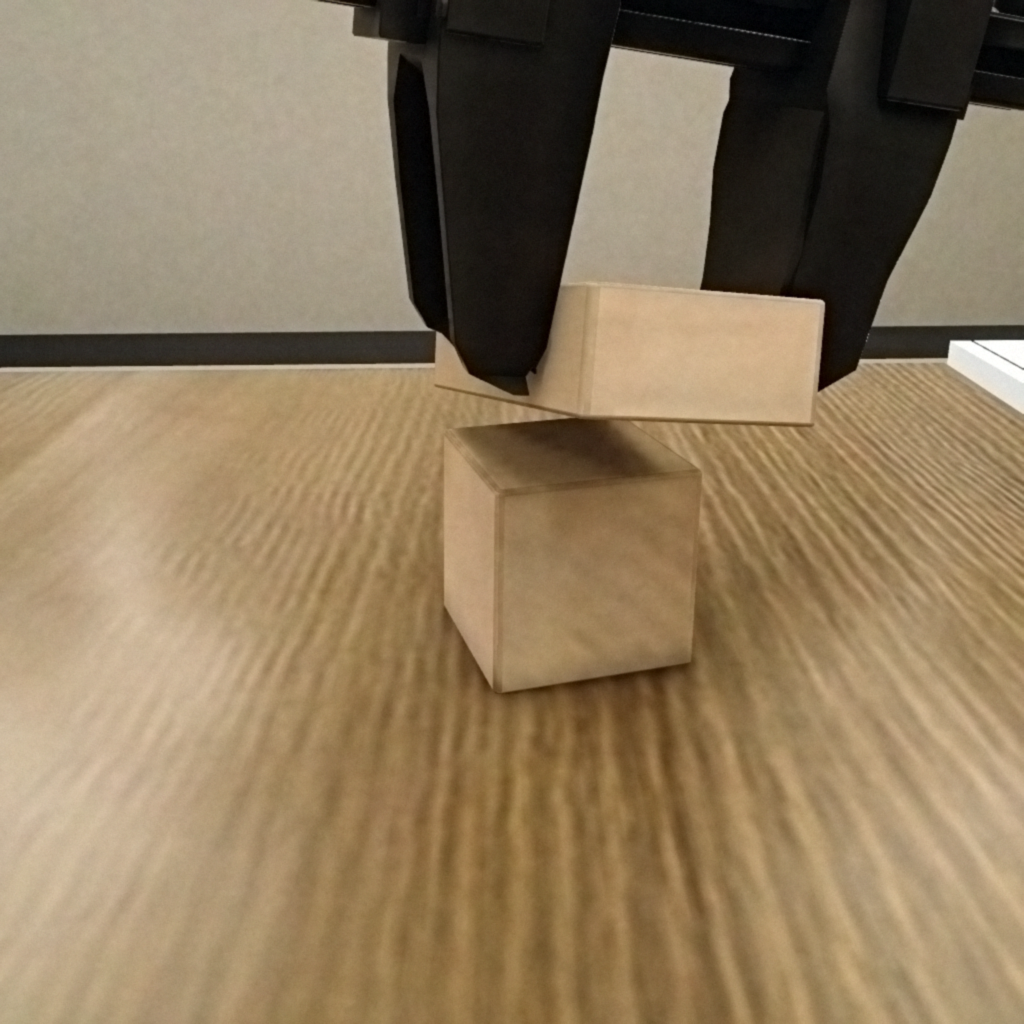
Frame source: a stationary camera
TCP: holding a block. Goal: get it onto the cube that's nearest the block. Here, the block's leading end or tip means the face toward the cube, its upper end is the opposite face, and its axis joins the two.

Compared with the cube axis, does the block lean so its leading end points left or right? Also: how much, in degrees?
left, 3°
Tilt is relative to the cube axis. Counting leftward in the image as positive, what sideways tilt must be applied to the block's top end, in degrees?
3°
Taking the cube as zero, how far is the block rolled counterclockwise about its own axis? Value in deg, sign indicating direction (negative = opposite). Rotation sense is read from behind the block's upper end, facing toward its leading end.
2
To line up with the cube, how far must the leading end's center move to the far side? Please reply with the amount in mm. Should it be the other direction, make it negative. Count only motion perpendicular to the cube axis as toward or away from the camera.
8.4
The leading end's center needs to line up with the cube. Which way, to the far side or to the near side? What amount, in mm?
far side, 8.4 mm
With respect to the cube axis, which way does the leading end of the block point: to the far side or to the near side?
near side
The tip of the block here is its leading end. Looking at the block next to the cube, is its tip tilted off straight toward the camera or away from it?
Its tip is tilted off toward the camera.
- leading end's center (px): (594, 404)
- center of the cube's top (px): (565, 447)
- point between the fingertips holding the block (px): (619, 374)
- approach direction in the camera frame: [0.01, 0.93, 0.35]
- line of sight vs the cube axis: 73°
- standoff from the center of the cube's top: 8.7 mm
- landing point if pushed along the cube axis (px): (593, 466)
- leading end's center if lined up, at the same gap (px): (566, 387)
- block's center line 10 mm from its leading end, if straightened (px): (595, 329)
